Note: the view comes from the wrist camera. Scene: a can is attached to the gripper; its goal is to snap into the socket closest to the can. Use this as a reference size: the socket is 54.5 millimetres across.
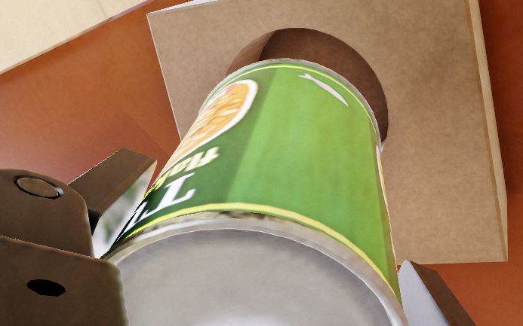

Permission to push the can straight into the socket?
Not yet. Swing the can's back end 14.5 degrees left, pivoting on its leading end. Shift the can 1.1 mm left and 4.6 mm up in the image. Then guide it straight in.
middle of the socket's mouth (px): (301, 114)
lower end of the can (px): (287, 148)
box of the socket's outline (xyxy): [221, 27, 388, 194]
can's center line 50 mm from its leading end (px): (266, 242)
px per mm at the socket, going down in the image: 3.0
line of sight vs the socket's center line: 26.1 degrees
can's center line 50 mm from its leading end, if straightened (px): (207, 234)
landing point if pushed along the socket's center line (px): (305, 128)
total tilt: 14.5 degrees
